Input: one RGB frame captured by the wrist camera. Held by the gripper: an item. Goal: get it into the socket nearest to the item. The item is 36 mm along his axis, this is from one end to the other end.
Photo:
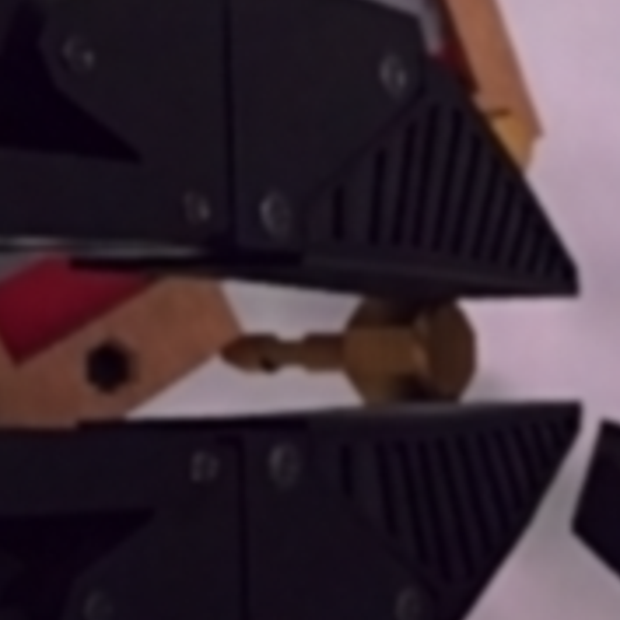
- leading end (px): (224, 354)
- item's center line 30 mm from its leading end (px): (410, 351)
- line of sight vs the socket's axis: 39°
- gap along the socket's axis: 22.3 mm
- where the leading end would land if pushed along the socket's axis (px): (110, 356)
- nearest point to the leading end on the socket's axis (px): (226, 367)
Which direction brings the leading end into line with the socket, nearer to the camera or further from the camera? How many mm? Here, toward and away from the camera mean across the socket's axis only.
further, 0.3 mm
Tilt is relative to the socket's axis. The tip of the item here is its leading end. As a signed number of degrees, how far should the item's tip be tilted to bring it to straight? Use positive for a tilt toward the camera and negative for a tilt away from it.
-8°
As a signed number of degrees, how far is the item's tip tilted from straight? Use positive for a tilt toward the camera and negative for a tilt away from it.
+8°
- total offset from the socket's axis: 2.0 mm
